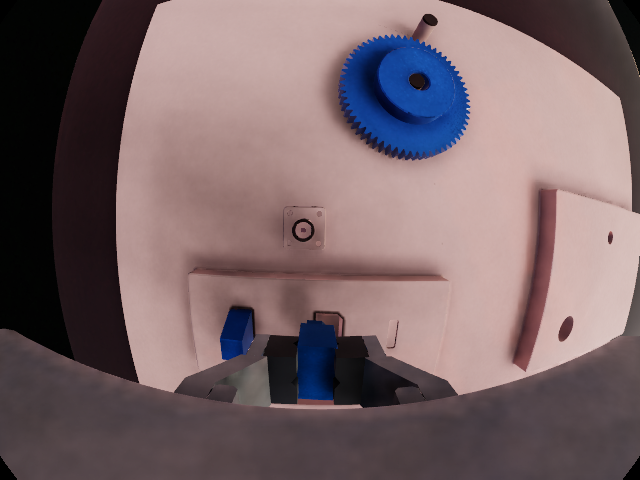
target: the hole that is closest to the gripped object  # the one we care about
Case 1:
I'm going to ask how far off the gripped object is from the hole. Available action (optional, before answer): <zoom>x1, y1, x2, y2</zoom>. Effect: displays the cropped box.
<zoom>250, 260, 380, 390</zoom>
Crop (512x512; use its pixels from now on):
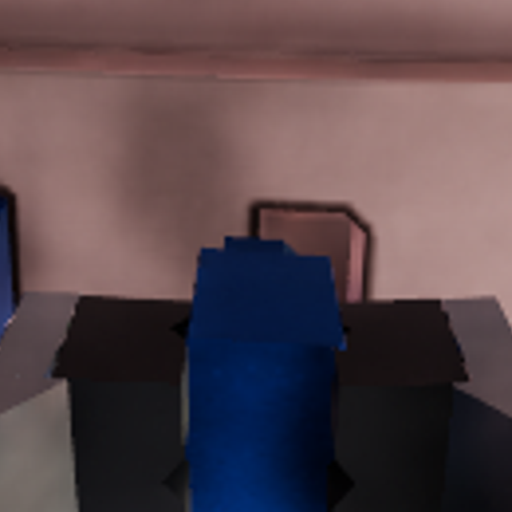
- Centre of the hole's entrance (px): [309, 295]
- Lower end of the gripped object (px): [259, 312]
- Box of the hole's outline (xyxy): [255, 211, 364, 373]
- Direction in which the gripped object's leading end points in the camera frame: [-0.01, -0.11, 0.99]
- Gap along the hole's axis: 8 mm
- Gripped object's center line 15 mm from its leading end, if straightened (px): [260, 387]
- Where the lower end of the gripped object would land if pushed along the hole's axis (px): [259, 280]
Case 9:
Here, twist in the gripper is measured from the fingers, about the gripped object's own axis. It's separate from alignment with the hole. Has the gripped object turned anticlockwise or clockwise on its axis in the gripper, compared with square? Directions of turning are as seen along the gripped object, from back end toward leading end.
Clockwise
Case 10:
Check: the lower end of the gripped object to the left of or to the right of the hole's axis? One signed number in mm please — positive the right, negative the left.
-5
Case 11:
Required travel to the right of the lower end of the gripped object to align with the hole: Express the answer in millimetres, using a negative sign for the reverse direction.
5
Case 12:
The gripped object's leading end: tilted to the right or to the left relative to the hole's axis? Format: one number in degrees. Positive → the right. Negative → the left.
1
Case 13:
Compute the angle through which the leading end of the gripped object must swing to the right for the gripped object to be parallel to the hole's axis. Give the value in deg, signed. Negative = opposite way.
-1
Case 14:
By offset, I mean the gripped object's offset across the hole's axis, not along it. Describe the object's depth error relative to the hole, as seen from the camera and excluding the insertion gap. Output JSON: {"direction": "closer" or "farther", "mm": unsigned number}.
{"direction": "closer", "mm": 2}
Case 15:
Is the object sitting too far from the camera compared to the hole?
No
